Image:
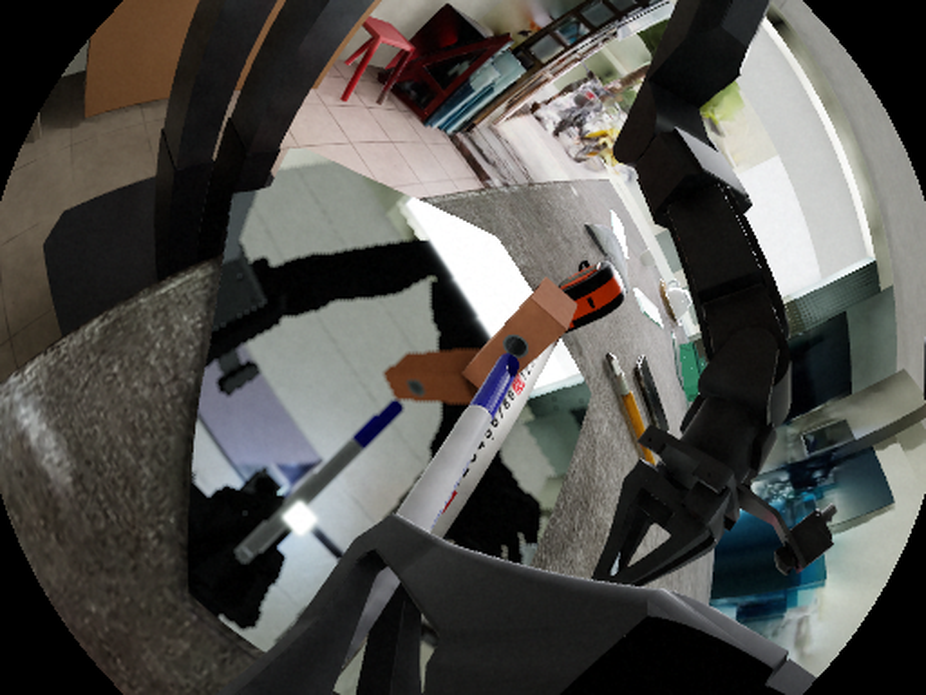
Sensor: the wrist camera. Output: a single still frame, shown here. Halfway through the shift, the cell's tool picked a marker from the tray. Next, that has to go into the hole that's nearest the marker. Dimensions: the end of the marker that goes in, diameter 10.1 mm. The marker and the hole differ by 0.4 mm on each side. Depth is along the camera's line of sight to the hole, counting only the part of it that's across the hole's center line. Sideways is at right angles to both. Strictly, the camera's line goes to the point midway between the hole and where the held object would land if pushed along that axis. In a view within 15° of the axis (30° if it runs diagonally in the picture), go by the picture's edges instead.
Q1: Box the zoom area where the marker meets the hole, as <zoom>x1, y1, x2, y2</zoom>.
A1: <zoom>410, 270, 600, 460</zoom>
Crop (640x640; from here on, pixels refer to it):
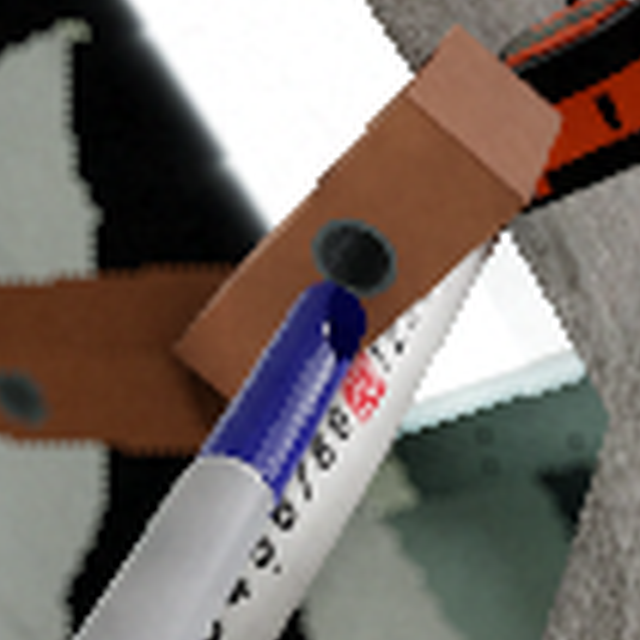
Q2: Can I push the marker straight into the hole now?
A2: No. Swing the marker's tail end 6.3° to the far side, pivoting on its leading end. Move the marker 2 mm left and 4 mm to the far side. Then slide it straight in.
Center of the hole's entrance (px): (354, 258)
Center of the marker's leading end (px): (332, 315)
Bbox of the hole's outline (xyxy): [319, 225, 389, 289]
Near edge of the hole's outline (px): (370, 232)
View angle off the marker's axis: 34.3°
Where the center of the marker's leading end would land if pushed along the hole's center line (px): (374, 248)
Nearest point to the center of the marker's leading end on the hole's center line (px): (310, 325)
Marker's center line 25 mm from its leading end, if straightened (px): (256, 432)
